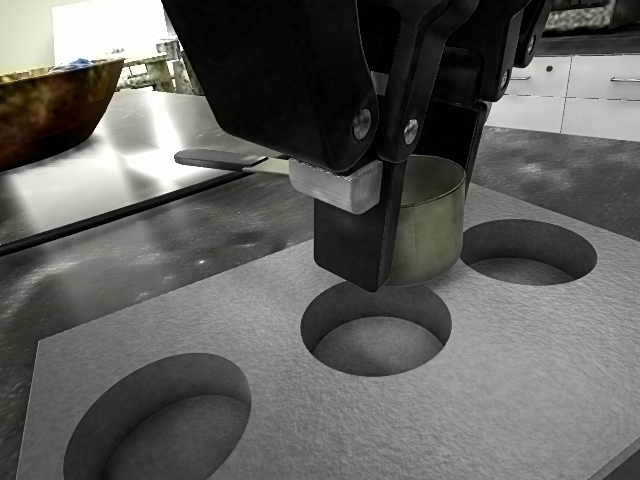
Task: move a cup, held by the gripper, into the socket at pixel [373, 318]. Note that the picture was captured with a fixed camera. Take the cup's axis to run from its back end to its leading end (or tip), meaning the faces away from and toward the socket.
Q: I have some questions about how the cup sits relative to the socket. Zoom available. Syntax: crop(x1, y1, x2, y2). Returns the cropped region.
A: crop(250, 170, 560, 480)
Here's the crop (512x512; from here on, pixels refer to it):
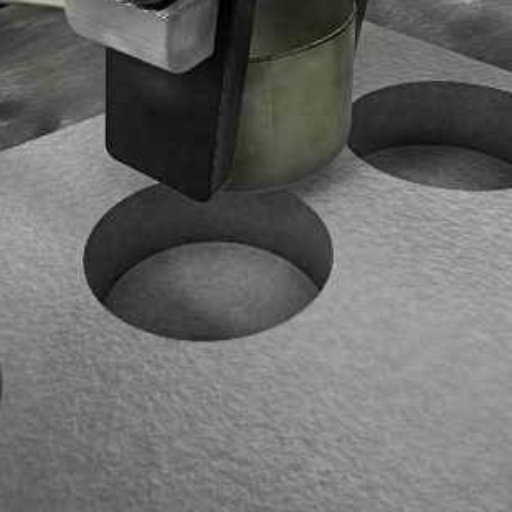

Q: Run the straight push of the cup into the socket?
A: No. Move the cup 8.3 mm to the left and 24.7 mm nearer to the camera. Then guide it straight in.
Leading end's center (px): [243, 144]
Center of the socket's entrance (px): [204, 245]
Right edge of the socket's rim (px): [331, 240]
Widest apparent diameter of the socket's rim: 250 px
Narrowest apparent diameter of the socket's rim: 166 px
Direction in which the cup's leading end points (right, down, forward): [0.15, 0.87, 0.48]
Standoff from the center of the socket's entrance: 4.2 mm
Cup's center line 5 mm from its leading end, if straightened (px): [242, 122]
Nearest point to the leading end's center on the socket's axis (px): [202, 225]
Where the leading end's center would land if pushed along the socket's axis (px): [244, 161]
